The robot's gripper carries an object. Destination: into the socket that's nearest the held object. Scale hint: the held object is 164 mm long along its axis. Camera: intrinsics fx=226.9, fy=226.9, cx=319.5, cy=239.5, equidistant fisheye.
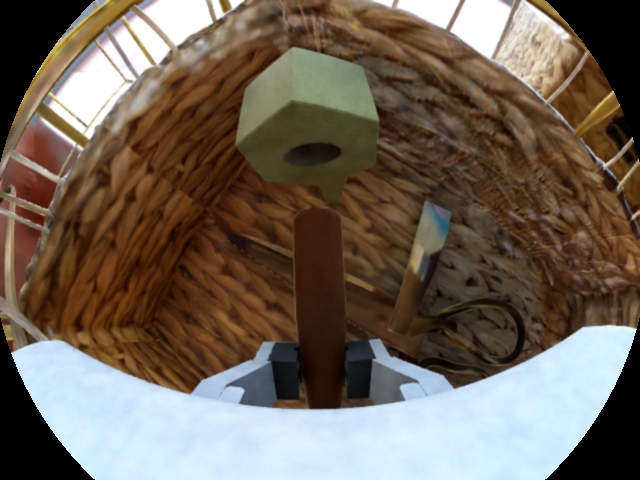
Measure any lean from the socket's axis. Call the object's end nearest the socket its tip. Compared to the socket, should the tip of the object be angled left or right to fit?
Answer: Left.
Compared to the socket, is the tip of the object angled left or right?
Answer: Right.
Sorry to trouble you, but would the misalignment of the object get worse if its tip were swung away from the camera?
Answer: No
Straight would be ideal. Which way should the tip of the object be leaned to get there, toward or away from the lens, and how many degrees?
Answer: Away from the lens, 15°
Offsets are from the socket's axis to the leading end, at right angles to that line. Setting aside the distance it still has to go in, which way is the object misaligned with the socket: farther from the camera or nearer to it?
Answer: Nearer
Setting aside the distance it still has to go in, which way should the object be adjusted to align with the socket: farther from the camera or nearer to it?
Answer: Farther
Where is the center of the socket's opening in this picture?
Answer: [311, 155]
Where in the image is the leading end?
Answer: [316, 208]
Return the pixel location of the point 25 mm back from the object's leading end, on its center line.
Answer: [318, 281]
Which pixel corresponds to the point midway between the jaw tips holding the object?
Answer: [322, 355]
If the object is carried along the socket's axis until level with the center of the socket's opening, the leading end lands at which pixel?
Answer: [312, 148]
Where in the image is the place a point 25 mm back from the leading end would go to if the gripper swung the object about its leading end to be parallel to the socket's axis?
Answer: [321, 282]
